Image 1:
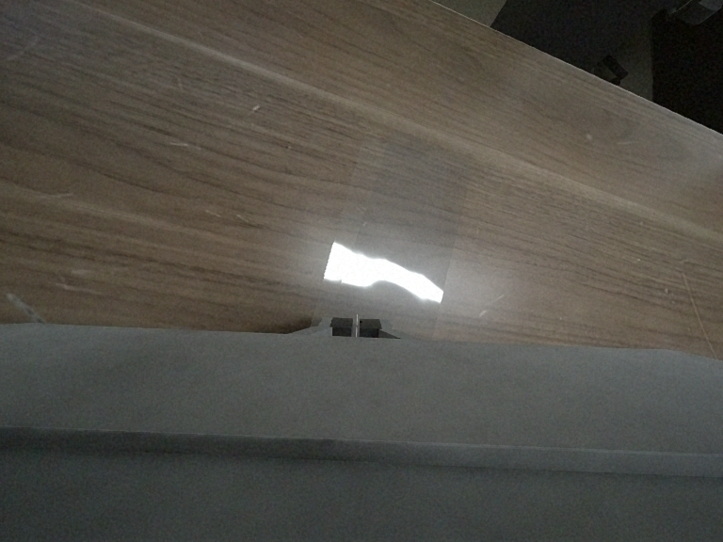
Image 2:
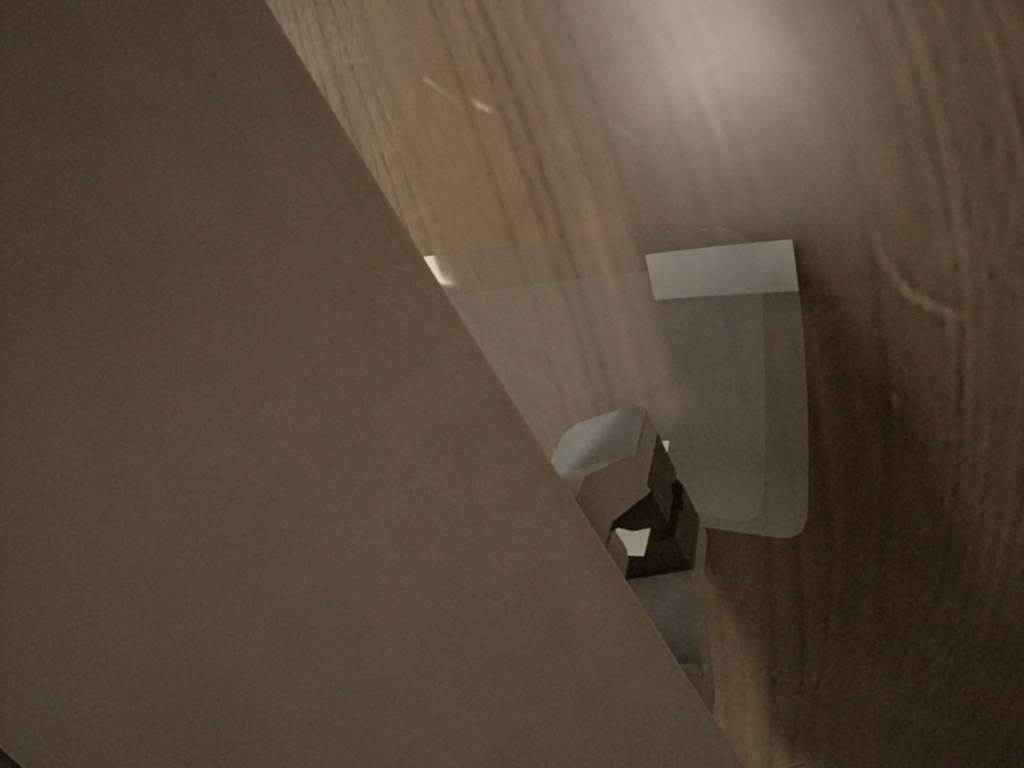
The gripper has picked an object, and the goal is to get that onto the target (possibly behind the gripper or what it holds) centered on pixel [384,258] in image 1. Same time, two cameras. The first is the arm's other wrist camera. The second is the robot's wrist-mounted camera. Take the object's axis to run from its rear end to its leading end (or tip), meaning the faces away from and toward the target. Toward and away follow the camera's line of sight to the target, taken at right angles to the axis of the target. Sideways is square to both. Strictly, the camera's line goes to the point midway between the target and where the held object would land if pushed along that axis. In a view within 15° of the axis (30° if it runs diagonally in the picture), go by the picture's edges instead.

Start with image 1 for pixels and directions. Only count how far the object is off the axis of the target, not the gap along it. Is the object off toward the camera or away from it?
away

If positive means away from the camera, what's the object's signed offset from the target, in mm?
+11.9 mm

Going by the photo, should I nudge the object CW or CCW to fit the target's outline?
Nudge it 3.9° CCW.
